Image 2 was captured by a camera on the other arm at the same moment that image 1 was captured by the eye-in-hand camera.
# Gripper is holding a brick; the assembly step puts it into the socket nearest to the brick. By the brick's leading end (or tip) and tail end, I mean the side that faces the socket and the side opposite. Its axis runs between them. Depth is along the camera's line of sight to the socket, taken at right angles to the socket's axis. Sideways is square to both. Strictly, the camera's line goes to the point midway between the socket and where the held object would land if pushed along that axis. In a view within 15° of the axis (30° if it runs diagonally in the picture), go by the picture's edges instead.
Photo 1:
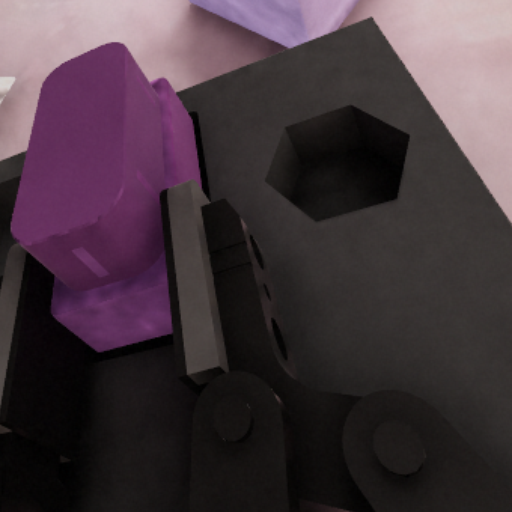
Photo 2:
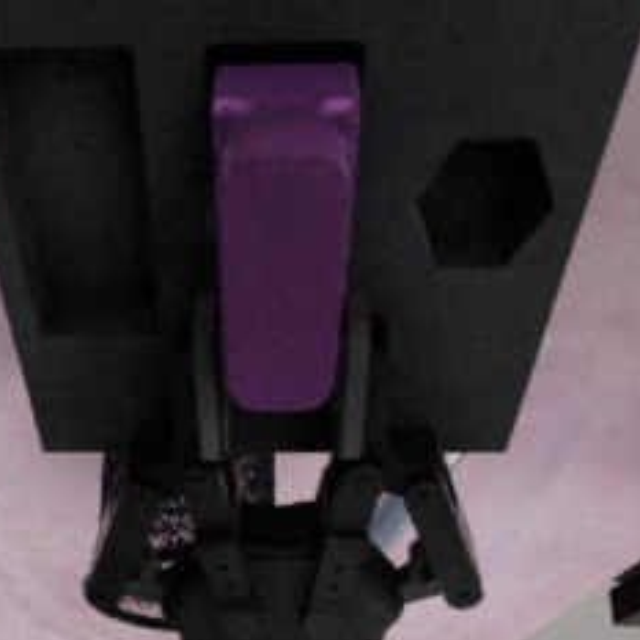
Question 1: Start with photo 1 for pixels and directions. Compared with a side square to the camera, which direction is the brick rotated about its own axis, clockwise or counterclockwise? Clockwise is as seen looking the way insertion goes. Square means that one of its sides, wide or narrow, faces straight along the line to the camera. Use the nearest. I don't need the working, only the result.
Clockwise
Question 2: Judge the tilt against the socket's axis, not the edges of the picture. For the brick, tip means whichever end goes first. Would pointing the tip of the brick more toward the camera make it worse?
Yes
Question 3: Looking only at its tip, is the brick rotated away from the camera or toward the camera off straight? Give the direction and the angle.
Toward the camera, 2°
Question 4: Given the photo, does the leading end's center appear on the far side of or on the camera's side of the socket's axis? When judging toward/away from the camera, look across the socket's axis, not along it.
Camera's side
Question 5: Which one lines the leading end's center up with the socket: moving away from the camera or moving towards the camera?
Away
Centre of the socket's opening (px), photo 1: (149, 217)
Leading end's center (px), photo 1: (150, 217)
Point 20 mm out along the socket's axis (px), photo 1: (113, 173)
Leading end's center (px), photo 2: (282, 218)
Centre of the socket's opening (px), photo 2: (278, 209)
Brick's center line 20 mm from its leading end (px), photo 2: (282, 260)
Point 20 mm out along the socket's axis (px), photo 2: (279, 254)
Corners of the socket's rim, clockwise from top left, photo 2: (200, 44), (366, 41), (338, 335), (213, 335)
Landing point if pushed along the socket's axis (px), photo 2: (282, 214)
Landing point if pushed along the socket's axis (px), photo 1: (153, 220)
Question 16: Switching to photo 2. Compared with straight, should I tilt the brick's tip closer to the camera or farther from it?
Closer to the camera.
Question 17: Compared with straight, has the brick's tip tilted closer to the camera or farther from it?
Farther from the camera.
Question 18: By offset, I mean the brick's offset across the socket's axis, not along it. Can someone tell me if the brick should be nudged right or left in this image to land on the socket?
It should be nudged left.
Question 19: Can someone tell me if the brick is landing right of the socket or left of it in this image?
It's landing right of it.
